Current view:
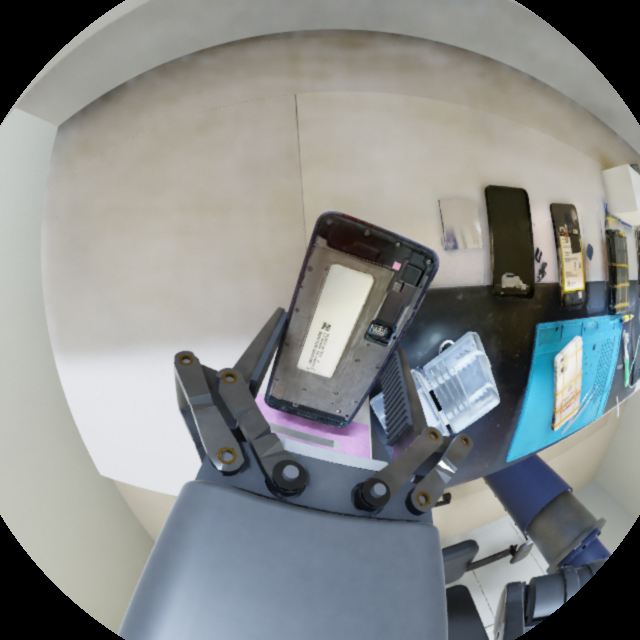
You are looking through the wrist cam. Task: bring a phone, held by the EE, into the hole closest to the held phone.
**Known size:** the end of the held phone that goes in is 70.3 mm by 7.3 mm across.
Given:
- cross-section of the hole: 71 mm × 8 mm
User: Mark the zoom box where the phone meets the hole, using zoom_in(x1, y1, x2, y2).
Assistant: zoom_in(160, 180, 460, 480)
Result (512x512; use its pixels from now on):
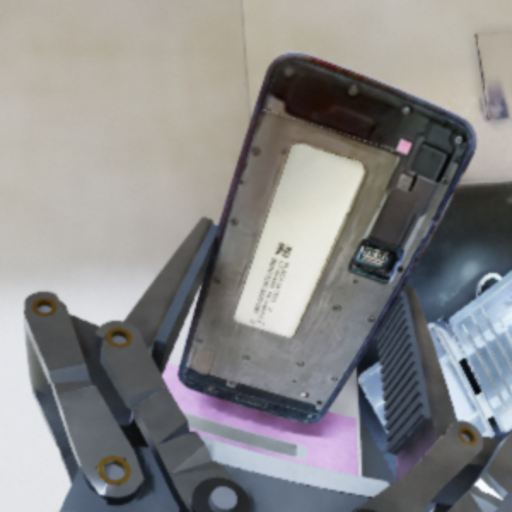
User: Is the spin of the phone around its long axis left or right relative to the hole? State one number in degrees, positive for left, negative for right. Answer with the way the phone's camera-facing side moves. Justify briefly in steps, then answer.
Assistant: Across its leading end, its midline runs from (184, 382) to (309, 420)
Matched to the hole, that would run from (184, 382) to (309, 419)
So it's rolled about 1° left
Answer: 1
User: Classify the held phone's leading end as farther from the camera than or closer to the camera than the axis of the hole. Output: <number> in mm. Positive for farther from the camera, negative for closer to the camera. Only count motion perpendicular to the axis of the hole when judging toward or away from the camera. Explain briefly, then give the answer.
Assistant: Leading end at (247, 402), hole at (230, 433)
Gap along the axis ≈ 25.4 mm
Pushed straight in, it lands at (233, 431)
Its miss has a component of 2.9 px farther from the camera
Scale that way ≈ 1.52 px/mm
Offset = 2.9 / 1.52 = 1.9 mm
Answer: 1.9
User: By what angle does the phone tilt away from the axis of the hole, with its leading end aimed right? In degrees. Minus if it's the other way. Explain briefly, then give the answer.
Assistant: Leading end at (247, 402)
50 mm back along its center line: (281, 328)
If it were straight, that would be at (282, 327)
The difference has a component of 1.0 px left
At about 2.5 px/mm, that's 1.0 / 2.5 = 0.4 mm
Its rear end leans asin(0.4 / 50) = 0° that way
Answer: 0
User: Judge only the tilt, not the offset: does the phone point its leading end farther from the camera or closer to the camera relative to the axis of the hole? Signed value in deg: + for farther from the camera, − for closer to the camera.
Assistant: 1
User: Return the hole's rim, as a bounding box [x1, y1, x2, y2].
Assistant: [161, 406, 297, 457]
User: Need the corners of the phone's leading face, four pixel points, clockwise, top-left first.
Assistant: (186, 376), (310, 414), (309, 425), (182, 387)
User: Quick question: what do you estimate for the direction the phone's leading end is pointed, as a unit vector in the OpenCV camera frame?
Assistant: [-0.31, 0.83, 0.47]
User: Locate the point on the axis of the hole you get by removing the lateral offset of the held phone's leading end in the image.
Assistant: (244, 404)
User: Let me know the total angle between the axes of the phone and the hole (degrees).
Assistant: 1 deg
